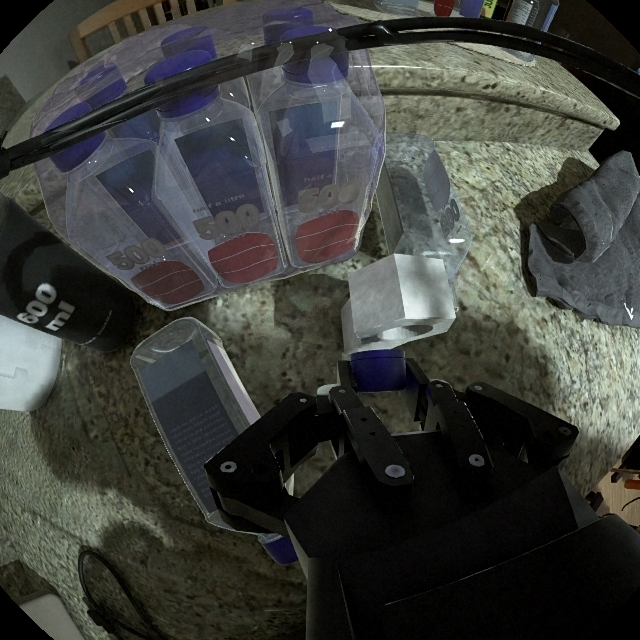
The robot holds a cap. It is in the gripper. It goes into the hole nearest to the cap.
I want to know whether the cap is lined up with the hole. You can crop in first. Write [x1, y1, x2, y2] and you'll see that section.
[300, 260, 480, 440]
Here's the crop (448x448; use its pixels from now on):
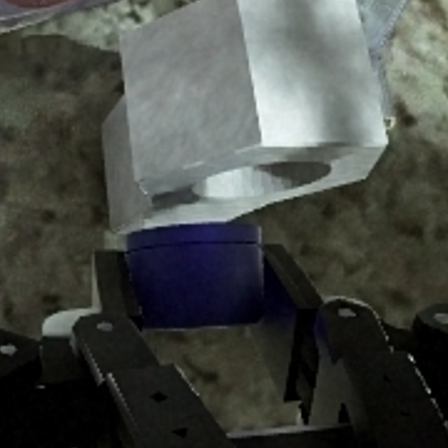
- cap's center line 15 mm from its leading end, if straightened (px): [199, 298]
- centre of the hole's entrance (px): [262, 181]
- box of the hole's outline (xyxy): [192, 160, 332, 197]
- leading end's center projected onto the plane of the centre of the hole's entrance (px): [187, 190]
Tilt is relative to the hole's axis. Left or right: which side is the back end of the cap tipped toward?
Left
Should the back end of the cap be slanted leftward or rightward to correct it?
It should be slanted rightward.
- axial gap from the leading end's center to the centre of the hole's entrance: 10.3 mm
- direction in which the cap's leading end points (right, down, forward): [-0.02, -0.96, 0.26]
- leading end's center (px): [192, 233]
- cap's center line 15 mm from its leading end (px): [195, 298]
